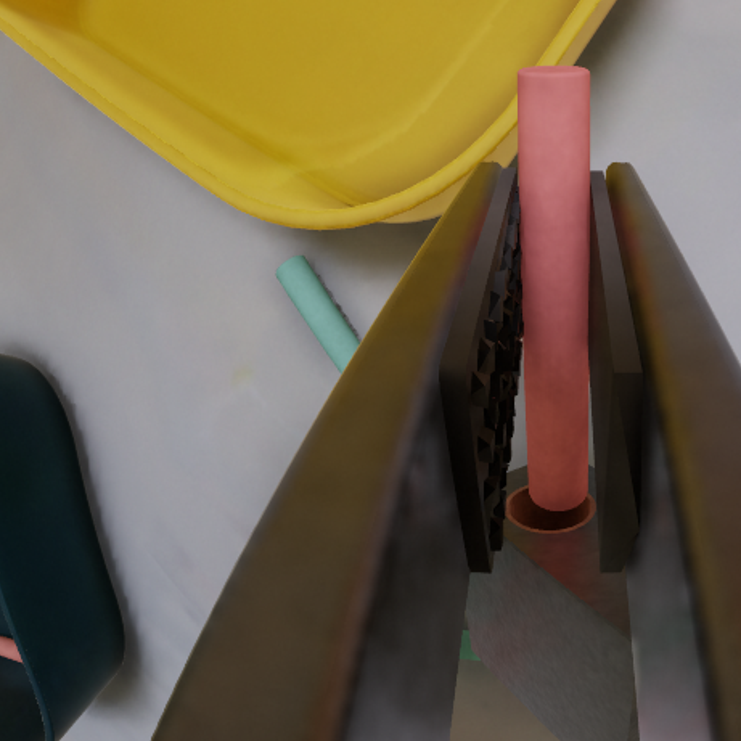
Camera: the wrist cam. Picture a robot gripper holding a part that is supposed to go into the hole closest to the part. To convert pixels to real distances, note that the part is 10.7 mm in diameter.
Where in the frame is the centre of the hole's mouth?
(550, 506)
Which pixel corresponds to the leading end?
(558, 490)
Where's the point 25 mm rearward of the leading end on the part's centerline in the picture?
(556, 383)
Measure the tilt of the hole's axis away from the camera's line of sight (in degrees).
55
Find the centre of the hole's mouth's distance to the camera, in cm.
11.3 cm
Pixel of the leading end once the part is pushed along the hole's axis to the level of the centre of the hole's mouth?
(558, 503)
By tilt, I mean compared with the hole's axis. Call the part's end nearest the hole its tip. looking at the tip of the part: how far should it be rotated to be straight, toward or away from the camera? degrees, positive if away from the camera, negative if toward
-14°
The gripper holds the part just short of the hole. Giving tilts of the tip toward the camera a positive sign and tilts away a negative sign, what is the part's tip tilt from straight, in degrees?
-14°
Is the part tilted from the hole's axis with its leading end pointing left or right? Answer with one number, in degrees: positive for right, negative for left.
0
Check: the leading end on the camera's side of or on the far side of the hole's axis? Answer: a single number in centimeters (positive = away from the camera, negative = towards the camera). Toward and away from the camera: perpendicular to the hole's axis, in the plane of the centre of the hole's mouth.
0.08
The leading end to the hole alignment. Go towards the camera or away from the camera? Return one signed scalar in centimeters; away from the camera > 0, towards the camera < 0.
-0.08
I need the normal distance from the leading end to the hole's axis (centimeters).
0.17
